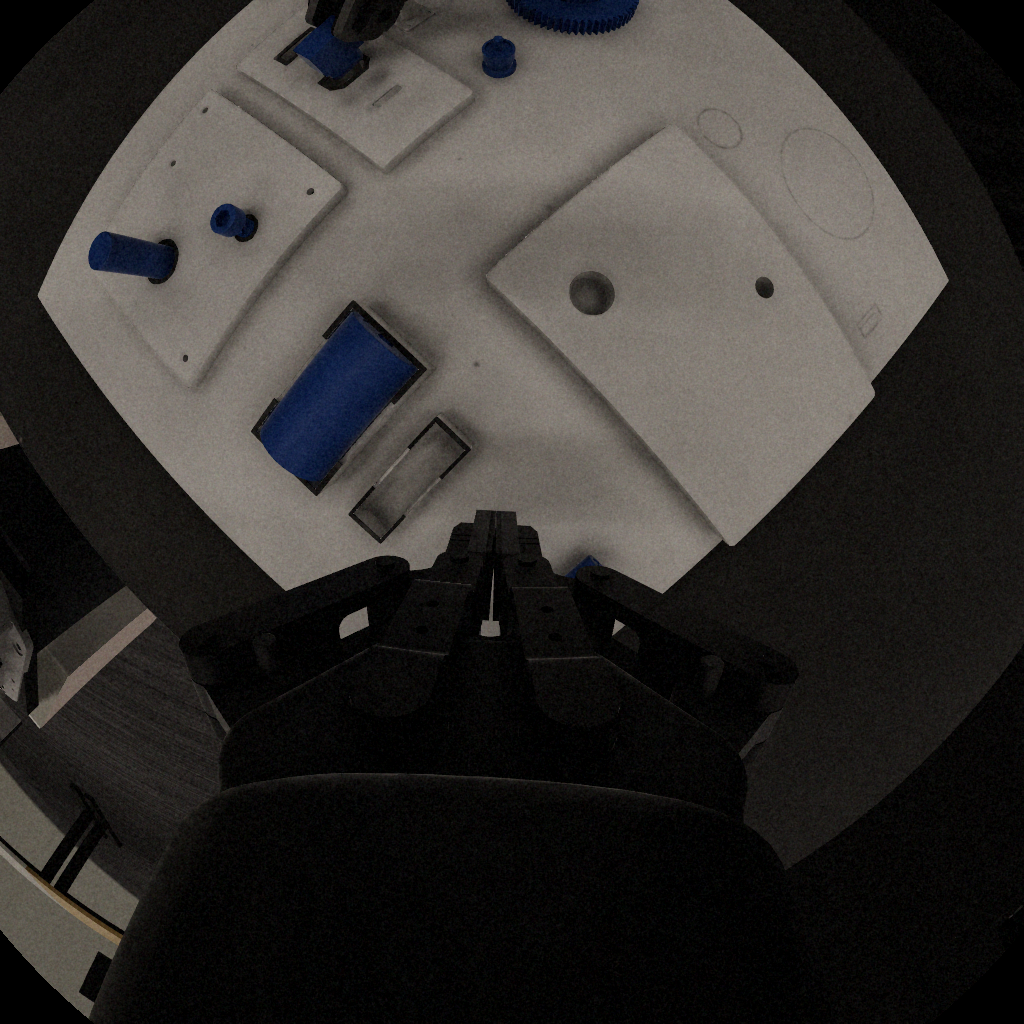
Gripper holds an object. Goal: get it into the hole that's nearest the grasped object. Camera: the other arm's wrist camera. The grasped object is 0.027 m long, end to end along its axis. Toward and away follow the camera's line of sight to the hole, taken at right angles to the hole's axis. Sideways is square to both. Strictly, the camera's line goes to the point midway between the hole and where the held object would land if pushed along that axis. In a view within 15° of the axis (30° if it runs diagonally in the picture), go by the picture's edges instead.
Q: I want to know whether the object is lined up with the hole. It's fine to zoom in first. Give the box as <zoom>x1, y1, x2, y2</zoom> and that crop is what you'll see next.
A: <zoom>300, 10, 410, 120</zoom>
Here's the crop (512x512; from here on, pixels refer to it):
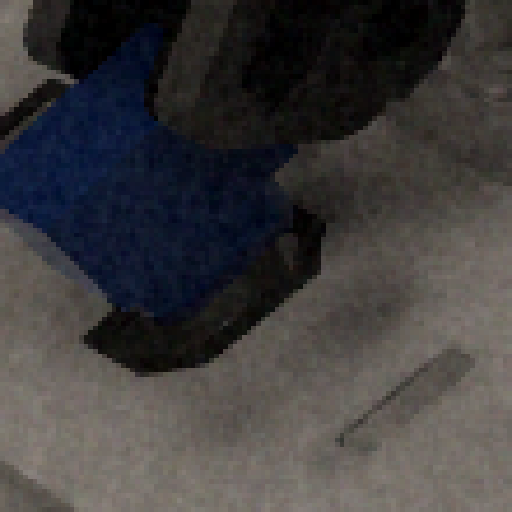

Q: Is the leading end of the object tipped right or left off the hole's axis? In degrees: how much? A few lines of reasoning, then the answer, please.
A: Leading end at [217, 257]
20 mm back along its center line: [127, 158]
If it were straight, that would be at [149, 141]
The difference has a component of 27.1 px left
At about 12.05 px/mm, that's 27.1 / 12.05 = 2.2 mm
Its back end leans asin(2.2 / 20) = 6° that way, so its leading end points right
Answer: Right, 6°

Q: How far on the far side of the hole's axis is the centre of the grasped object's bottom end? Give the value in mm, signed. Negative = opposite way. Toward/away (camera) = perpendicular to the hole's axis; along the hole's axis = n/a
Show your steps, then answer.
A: Leading end at [217, 257], hole at [214, 288]
Gap along the axis ≈ 4.0 mm
Pushed straight in, it lands at [229, 278]
Its miss has a component of 1.9 px away from the camera
Scale that way ≈ 6.72 px/mm
Offset = 1.9 / 6.72 = 0.3 mm
Answer: +0.3

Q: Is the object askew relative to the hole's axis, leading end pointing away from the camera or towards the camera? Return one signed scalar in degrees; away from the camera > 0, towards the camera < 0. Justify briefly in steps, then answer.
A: Leading end at [217, 257]
20 mm back along its center line: [127, 158]
If it were straight, that would be at [149, 141]
The difference has a component of 3.4 px towards the camera
At about 6.74 px/mm, that's 3.4 / 6.74 = 0.5 mm
Its back end leans asin(0.5 / 20) = 1° that way, so its leading end points away from the camera
Answer: +1
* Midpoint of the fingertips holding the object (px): [222, 26]
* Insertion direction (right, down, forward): [-0.01, -0.31, 0.95]
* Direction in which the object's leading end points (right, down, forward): [0.08, -0.38, 0.92]
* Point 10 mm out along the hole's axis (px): [182, 234]
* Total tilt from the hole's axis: 7°
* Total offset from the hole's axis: 1.7 mm
